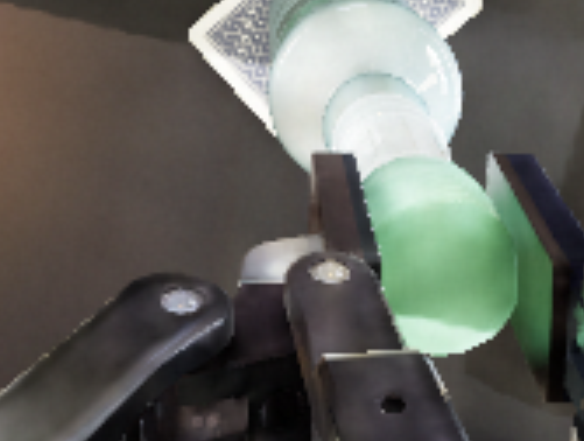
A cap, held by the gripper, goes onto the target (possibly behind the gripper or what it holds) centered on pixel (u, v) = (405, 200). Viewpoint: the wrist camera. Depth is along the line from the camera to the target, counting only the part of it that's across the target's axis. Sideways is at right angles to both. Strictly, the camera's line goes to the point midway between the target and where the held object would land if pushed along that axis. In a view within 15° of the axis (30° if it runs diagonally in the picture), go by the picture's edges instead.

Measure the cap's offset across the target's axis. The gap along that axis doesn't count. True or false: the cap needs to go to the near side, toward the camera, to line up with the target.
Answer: False
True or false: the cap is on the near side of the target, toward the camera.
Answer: True
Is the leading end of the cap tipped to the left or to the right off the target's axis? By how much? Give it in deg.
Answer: Left, 1 degree
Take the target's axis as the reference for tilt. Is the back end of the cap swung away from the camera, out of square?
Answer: No
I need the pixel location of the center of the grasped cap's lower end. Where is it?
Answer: (416, 223)
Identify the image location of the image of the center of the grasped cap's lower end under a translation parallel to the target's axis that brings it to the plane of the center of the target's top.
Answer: (403, 190)
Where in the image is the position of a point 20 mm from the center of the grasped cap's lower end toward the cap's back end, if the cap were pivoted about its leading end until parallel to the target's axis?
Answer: (438, 279)
